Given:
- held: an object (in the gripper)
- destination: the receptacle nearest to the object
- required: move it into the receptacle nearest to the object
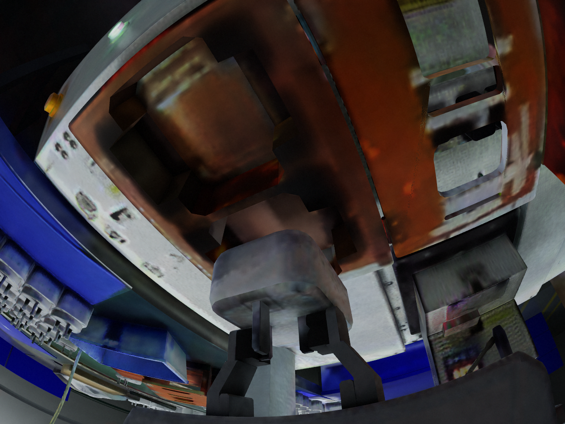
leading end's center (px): [286, 276]
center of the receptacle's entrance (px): [280, 254]
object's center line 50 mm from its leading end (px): [291, 361]
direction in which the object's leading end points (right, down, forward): [-0.04, -0.68, 0.73]
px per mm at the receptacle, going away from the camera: 1.0
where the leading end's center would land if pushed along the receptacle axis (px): [286, 247]
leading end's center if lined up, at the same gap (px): [280, 282]
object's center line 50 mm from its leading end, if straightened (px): [286, 359]
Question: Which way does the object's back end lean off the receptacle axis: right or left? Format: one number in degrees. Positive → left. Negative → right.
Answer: -3
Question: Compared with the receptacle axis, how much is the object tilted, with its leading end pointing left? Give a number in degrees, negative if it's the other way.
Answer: 3
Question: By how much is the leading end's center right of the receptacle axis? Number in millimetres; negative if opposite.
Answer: 4
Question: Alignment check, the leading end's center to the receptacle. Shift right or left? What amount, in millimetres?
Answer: left, 4 mm
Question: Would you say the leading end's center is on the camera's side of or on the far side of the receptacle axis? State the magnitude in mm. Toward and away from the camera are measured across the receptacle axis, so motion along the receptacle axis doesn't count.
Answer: camera's side, 6 mm
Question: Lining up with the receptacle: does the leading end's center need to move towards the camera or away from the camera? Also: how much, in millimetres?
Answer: away, 6 mm
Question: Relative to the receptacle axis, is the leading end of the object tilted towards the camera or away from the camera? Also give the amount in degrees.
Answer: towards, 3°
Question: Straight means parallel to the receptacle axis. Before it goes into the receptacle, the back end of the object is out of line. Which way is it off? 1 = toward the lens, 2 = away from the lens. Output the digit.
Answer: 2
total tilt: 4°
